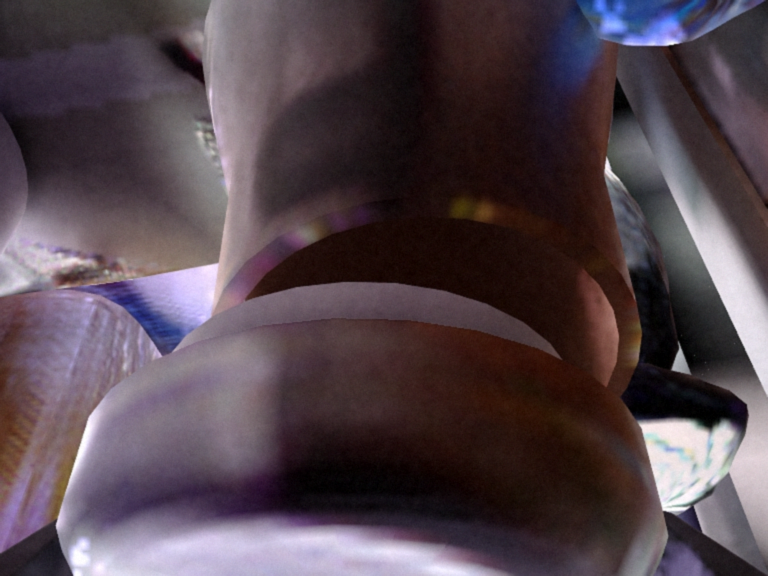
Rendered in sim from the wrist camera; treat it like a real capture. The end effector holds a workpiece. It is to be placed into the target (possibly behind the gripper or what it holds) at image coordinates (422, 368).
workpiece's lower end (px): x=367, y=418
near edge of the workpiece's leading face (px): x=357, y=281
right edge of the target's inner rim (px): x=616, y=366
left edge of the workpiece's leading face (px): x=164, y=419
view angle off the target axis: 50 degrees
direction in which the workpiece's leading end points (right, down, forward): [0.00, -0.75, 0.66]
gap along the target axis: 18.1 mm
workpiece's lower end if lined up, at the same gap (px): x=426, y=450
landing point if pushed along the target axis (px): x=368, y=335
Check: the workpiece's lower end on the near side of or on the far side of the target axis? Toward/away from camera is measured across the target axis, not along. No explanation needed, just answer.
near side
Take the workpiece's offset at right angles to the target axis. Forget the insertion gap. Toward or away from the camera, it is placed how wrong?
Too much toward the camera
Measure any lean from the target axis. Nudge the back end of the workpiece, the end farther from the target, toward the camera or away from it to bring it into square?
Toward the camera
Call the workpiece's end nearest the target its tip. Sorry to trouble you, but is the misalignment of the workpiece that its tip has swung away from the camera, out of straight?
No
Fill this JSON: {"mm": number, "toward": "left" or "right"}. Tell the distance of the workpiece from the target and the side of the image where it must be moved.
{"mm": 9.8, "toward": "right"}
